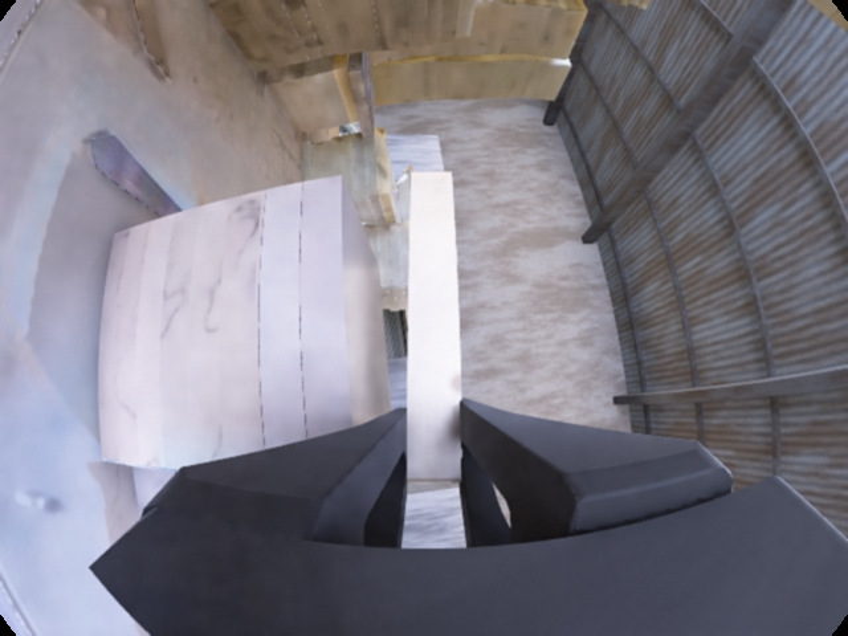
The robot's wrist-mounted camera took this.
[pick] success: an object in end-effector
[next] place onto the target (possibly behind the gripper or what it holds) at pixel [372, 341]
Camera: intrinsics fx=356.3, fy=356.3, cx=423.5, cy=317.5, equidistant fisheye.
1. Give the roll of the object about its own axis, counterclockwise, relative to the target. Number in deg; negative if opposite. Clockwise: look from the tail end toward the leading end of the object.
-8

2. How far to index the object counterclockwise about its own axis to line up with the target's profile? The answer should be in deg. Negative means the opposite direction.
8

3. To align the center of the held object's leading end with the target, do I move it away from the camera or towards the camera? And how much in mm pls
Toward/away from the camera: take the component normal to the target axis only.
Unclear from this view: somewhere between 8.0 mm towards and 8.0 mm away. I'd look again from closer, or from another side.

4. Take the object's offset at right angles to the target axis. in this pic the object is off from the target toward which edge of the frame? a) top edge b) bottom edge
b

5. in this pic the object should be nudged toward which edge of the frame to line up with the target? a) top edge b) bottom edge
a

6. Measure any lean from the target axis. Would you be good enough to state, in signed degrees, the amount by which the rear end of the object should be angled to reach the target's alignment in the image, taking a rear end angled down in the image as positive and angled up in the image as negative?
-6°

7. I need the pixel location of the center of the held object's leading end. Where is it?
[415, 351]

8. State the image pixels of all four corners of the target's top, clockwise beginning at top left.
[341, 171], [380, 268], [395, 443], [360, 492]

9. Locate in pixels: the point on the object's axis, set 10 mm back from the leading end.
[439, 351]

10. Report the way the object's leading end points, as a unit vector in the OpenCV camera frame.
[-1.00, 0.01, 0.01]

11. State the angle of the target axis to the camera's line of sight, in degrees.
81

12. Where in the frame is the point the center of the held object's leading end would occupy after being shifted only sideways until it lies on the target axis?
[414, 336]

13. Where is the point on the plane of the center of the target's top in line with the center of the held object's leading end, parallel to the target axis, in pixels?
[372, 356]
